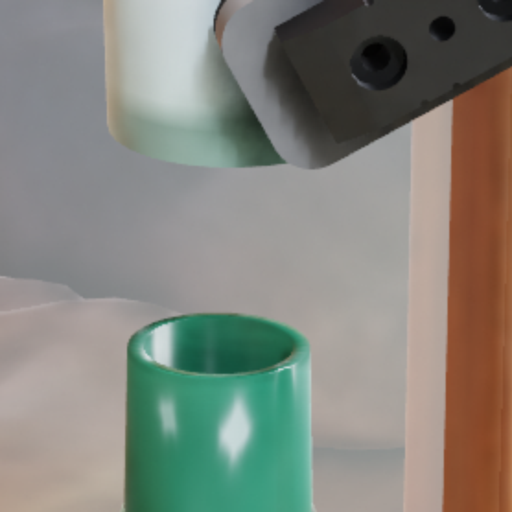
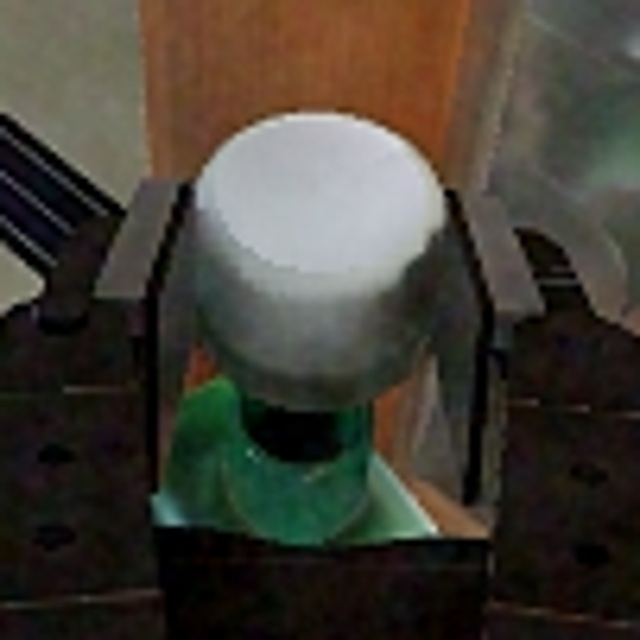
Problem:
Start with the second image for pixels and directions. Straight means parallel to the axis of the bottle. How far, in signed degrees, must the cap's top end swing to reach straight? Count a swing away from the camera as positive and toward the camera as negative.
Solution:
-2°
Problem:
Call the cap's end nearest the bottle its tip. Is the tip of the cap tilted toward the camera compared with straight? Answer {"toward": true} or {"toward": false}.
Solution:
{"toward": true}
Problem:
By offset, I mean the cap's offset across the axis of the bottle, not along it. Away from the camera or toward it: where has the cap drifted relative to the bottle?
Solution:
Toward it
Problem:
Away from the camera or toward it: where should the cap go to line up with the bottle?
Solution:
Away from it
